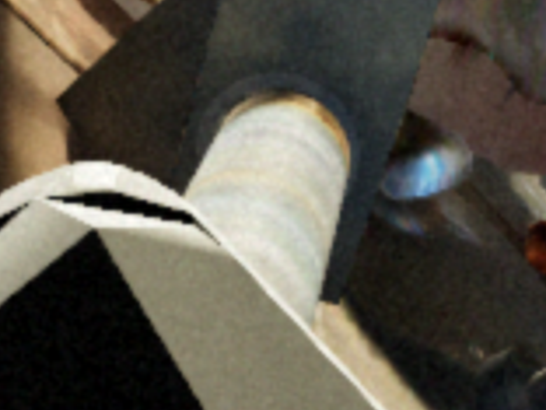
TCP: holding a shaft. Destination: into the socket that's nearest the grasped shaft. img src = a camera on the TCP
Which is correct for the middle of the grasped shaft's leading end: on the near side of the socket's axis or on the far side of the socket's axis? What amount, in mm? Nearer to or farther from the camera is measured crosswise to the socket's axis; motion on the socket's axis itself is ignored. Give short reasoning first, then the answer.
Leading end at [282, 155], socket at [277, 152]
Gap along the axis ≈ 5.9 mm
Pushed straight in, it lands at [285, 146]
Its miss has a component of 7.8 px to the near side
Scale that way ≈ 4.47 px/mm
Offset = 7.8 / 4.47 = 1.7 mm
Final answer: near side, 1.7 mm
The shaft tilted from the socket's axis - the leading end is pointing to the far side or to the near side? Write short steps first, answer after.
If it were straight, the shaft would be seen about 18° from end-on
It's seen about 21° from end-on
Its back end leans 21 - 18 = 3° to the far side, so its leading end points to the near side
Final answer: near side
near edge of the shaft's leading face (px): [300, 93]
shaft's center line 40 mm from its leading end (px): [252, 234]
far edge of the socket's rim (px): [259, 213]
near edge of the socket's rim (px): [295, 89]
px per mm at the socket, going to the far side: 4.5
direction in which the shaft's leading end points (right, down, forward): [0.24, -0.33, 0.91]
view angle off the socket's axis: 18 degrees
